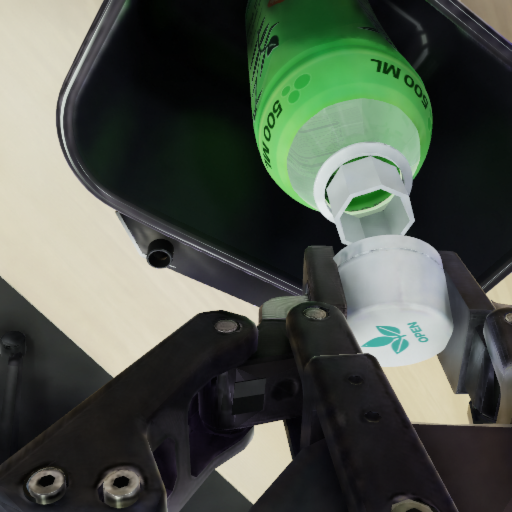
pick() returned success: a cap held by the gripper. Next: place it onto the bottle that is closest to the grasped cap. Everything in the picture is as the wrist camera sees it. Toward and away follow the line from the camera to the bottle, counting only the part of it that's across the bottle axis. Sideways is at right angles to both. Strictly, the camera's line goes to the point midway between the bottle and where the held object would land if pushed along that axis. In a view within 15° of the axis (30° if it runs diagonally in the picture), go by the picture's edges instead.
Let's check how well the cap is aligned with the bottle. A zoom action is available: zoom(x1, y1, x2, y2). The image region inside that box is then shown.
zoom(252, 140, 512, 400)
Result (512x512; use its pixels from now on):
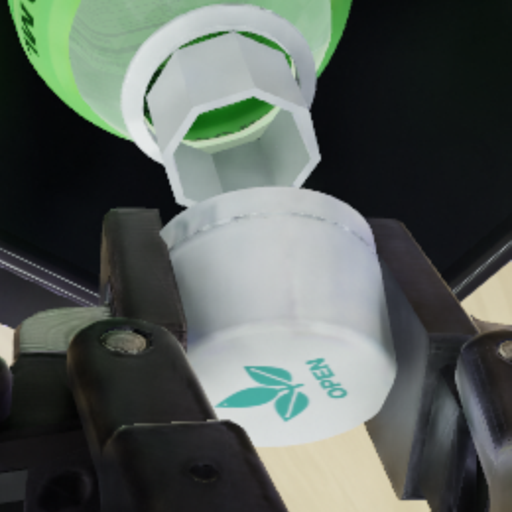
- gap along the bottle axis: 27.2 mm
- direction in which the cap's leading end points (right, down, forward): [0.03, -0.78, 0.62]
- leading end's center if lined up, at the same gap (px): [280, 271]
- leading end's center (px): [258, 256]
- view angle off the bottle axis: 36°

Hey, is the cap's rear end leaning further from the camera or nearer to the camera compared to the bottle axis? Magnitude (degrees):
further, 12°

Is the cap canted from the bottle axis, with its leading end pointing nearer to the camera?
yes

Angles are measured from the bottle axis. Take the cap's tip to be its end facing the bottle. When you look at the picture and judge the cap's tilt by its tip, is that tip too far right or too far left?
The tip is too far right.

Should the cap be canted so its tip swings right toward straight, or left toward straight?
Left
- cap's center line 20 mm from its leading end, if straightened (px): [292, 361]
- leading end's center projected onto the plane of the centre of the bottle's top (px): [221, 143]
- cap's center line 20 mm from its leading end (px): [274, 386]
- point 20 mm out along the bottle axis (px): [268, 238]

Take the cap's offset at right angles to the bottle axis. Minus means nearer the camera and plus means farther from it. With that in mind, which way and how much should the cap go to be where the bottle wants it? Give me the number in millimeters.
+3.7 mm

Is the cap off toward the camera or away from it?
toward

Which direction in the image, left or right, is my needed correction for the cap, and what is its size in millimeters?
Right, 2.1 mm

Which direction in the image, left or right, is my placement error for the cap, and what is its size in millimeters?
Left, 2.1 mm
